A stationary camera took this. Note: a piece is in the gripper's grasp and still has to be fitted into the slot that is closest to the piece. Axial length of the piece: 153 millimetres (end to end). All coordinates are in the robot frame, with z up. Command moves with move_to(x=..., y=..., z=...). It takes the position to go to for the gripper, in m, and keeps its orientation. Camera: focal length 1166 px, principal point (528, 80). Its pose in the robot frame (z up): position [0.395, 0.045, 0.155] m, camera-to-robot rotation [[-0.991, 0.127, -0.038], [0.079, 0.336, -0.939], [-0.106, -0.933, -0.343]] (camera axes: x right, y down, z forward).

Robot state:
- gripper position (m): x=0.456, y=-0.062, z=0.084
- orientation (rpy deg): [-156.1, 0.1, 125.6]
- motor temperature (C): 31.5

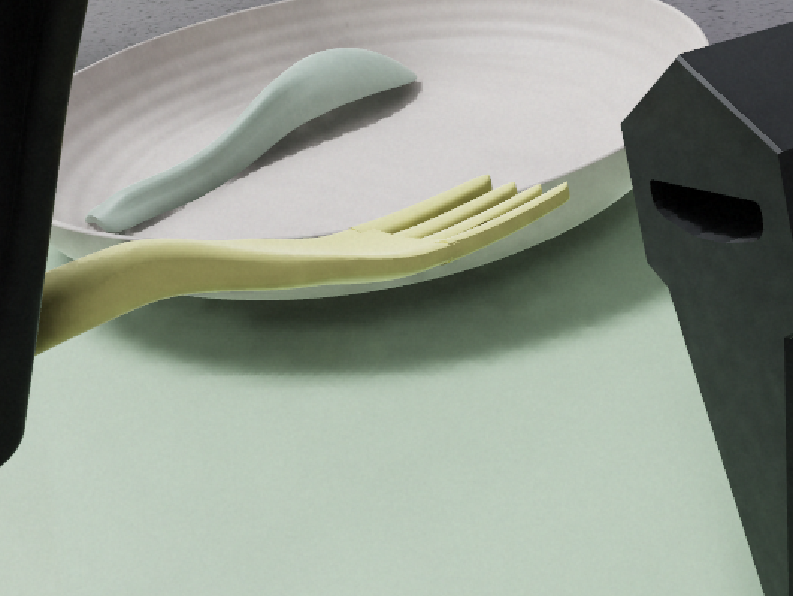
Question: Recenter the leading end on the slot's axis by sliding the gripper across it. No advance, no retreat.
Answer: move_to(x=0.451, y=-0.050, z=0.078)
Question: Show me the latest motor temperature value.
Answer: 31.5 C
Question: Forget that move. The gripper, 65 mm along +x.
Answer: move_to(x=0.521, y=-0.062, z=0.084)
